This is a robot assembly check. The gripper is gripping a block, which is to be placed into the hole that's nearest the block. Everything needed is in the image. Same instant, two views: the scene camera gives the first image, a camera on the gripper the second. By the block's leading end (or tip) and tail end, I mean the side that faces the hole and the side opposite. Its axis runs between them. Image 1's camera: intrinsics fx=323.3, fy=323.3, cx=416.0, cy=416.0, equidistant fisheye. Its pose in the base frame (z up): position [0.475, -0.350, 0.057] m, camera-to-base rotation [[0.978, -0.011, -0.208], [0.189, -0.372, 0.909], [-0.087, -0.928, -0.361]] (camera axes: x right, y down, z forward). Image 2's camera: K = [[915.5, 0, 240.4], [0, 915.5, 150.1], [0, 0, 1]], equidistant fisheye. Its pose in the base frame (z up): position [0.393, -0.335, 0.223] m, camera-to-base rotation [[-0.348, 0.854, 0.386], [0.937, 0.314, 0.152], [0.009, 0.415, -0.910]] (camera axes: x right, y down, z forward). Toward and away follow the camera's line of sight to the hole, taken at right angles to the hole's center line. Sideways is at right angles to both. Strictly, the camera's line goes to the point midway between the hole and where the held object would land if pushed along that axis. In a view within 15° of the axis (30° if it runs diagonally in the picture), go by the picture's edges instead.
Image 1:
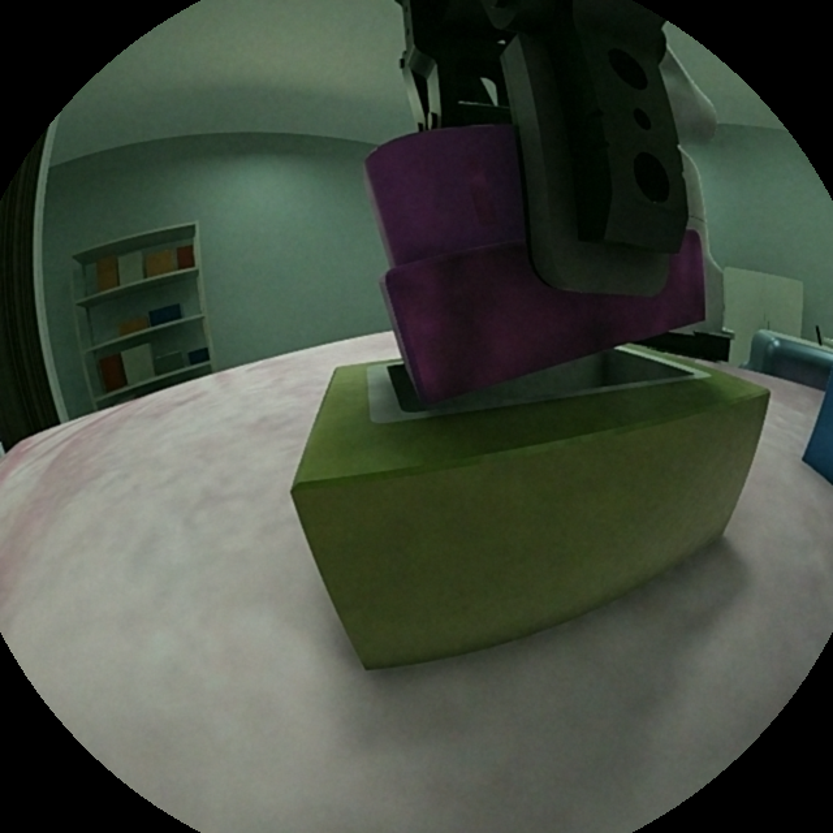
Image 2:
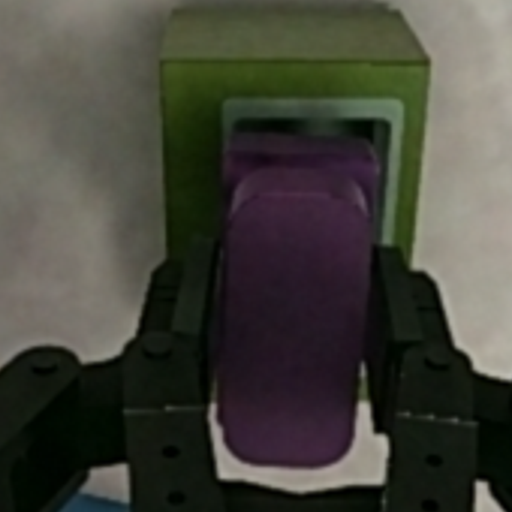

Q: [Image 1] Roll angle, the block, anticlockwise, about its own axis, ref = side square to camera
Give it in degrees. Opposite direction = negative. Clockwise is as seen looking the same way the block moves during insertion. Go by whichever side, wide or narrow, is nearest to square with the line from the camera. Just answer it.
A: +31
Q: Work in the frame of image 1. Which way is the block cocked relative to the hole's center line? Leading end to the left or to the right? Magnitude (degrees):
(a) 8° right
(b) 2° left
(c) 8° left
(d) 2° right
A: a
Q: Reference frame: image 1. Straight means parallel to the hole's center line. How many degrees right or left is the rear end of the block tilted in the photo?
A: 8° left.
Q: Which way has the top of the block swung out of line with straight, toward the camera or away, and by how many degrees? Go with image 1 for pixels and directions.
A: Toward the camera, 9°
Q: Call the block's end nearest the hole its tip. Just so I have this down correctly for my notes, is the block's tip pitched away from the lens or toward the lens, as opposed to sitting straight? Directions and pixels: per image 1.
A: Away
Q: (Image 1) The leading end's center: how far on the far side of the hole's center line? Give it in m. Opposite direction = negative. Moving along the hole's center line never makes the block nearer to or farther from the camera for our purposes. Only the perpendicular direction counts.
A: -0.0031
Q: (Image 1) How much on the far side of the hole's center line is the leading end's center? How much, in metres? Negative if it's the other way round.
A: -0.0031
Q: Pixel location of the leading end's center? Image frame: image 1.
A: (559, 332)
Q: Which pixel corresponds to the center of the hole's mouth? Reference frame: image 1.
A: (546, 365)
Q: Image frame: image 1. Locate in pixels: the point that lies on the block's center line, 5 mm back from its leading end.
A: (556, 308)
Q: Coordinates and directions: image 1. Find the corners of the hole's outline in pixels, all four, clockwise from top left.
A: (385, 365), (606, 345), (697, 374), (402, 414)
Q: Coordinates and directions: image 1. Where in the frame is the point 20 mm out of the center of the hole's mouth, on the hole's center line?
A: (545, 272)
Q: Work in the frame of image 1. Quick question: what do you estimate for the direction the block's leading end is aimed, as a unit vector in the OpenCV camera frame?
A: [0.26, 0.87, 0.43]
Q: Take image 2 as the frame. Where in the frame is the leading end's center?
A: (292, 270)
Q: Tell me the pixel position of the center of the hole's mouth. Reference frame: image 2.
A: (307, 250)
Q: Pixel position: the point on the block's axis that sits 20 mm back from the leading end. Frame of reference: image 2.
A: (293, 305)
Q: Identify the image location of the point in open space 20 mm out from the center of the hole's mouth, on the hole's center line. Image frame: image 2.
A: (314, 298)
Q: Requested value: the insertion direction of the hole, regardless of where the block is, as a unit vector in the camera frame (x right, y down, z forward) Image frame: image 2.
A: [-0.01, -0.41, 0.91]
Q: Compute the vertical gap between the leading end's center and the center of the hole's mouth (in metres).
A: 0.0077
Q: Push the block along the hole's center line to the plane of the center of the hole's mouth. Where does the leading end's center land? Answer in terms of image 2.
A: (290, 252)
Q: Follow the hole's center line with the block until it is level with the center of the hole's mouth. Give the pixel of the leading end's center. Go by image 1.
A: (558, 369)
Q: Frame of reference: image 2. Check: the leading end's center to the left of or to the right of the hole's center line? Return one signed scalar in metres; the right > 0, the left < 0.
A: -0.0040
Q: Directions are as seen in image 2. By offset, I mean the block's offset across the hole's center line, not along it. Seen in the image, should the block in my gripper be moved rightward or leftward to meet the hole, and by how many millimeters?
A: Rightward, 4.0 mm
